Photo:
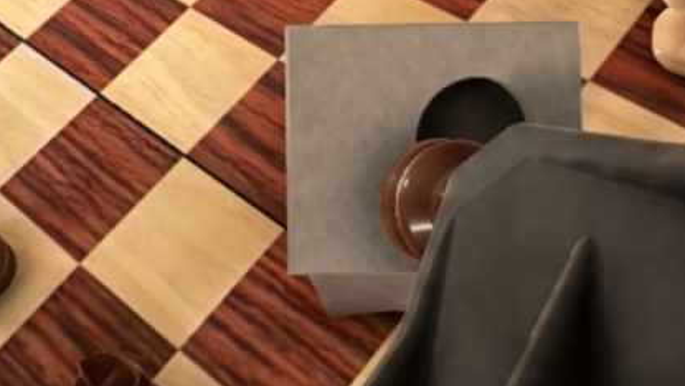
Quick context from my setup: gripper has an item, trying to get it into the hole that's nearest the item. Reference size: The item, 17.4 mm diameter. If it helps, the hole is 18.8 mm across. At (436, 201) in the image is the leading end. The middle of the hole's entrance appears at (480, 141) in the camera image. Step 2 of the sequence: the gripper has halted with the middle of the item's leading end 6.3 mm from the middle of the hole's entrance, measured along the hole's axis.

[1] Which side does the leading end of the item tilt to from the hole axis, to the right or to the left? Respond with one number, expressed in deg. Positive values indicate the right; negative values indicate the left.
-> -21
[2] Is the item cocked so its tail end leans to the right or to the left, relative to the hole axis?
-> Right
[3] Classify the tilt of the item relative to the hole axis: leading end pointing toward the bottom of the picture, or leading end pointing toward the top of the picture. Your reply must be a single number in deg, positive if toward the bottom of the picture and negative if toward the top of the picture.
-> 3
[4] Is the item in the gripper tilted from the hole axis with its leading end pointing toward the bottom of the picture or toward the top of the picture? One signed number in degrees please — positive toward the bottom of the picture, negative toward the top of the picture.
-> 3
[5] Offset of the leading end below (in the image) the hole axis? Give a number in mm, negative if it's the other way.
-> 7.7
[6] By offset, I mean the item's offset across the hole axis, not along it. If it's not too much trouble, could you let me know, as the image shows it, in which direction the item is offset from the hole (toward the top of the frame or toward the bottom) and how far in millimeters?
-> Toward the bottom of the frame, 7.7 mm
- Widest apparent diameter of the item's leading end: 127 px
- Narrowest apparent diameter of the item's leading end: 112 px
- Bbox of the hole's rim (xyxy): [415, 76, 545, 207]
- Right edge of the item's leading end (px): (491, 199)
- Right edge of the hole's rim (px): (545, 141)
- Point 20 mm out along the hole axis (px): (500, 155)
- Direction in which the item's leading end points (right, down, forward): [-0.33, 0.12, 0.93]
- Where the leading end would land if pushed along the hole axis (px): (432, 195)
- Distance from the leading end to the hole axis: 10.4 mm
